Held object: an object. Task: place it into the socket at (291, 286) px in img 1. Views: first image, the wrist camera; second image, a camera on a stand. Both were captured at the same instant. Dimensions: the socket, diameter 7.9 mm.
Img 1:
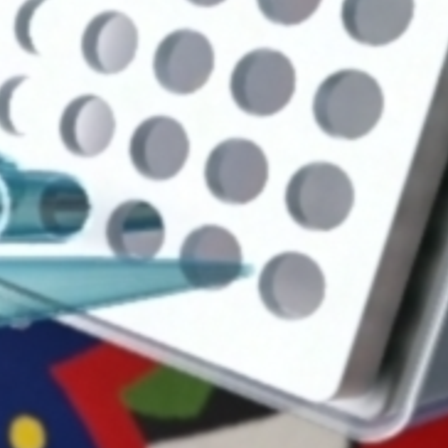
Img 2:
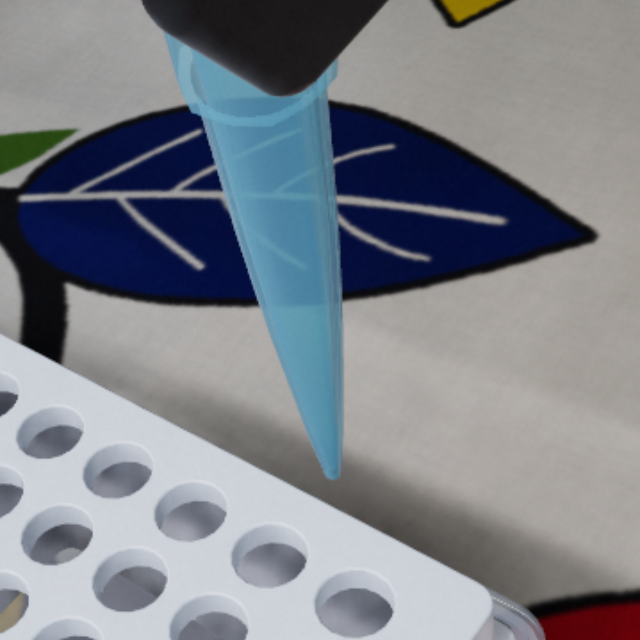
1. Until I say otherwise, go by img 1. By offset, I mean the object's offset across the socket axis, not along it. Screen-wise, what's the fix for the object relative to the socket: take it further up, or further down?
Take it further down on the screen.
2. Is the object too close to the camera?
Yes.
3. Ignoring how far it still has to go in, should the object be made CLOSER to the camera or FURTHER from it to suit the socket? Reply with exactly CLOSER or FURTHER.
FURTHER
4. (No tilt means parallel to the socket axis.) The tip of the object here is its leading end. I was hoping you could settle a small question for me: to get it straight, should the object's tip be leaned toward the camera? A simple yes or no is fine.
No
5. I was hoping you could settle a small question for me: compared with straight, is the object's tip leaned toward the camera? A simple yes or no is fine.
Yes
